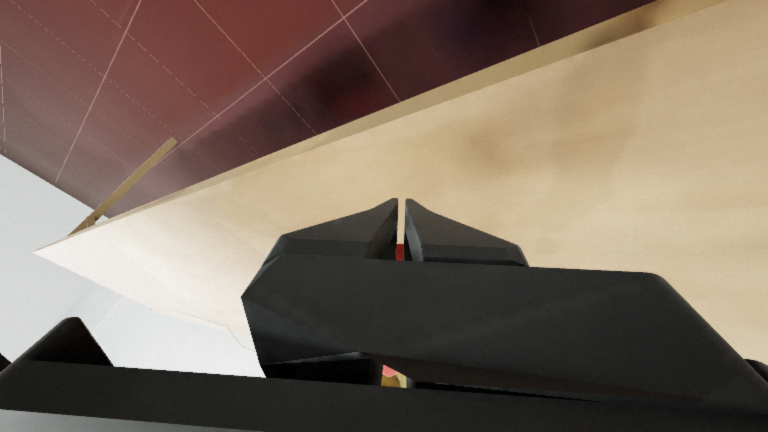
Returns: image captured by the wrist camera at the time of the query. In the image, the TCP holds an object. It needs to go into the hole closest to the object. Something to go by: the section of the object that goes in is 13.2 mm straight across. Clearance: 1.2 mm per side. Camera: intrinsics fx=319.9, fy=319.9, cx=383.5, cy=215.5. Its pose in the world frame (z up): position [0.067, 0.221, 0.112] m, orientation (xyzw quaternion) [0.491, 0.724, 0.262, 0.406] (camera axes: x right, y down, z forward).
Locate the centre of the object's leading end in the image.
(389, 367)
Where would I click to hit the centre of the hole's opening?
(390, 383)
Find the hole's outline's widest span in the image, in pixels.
26
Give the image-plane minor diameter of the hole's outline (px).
23
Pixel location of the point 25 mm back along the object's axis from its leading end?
(391, 346)
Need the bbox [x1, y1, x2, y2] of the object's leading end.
[379, 358, 398, 377]
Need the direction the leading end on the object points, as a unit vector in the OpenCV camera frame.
[-0.04, 0.78, 0.62]
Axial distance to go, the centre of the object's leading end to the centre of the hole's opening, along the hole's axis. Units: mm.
Unclear when looking along the axis: probably 24 to 49 mm. A side view would settle it.
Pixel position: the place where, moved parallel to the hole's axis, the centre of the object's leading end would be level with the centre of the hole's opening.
(387, 374)
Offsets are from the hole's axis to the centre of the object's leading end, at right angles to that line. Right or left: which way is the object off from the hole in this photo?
It's off to the left.
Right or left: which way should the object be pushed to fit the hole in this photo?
It should be pushed to the right.
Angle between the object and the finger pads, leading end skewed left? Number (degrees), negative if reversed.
+3.0
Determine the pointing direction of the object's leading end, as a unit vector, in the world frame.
[0.93, 0.24, 0.29]
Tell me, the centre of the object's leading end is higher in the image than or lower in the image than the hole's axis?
Higher
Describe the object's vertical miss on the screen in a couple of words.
Too far up
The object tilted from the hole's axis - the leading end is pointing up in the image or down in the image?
Down
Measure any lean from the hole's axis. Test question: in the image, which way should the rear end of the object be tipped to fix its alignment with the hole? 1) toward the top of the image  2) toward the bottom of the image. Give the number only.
2
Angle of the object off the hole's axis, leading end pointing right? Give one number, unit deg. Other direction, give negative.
-1.4
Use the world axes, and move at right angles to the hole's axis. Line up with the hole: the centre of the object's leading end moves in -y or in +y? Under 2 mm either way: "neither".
+y
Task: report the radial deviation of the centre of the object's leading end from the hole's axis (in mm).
5.4
